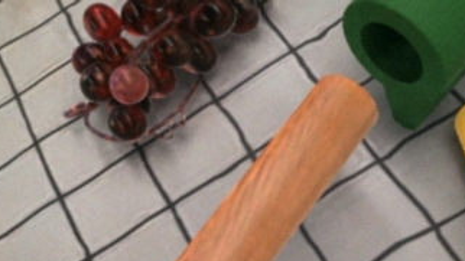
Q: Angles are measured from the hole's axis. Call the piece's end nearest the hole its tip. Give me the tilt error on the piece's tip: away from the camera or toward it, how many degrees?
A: Away from the camera, 8°
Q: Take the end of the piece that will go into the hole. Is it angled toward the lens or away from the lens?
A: Away from the lens
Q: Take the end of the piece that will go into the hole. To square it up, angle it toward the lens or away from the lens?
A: Toward the lens
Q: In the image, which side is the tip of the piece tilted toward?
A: Left
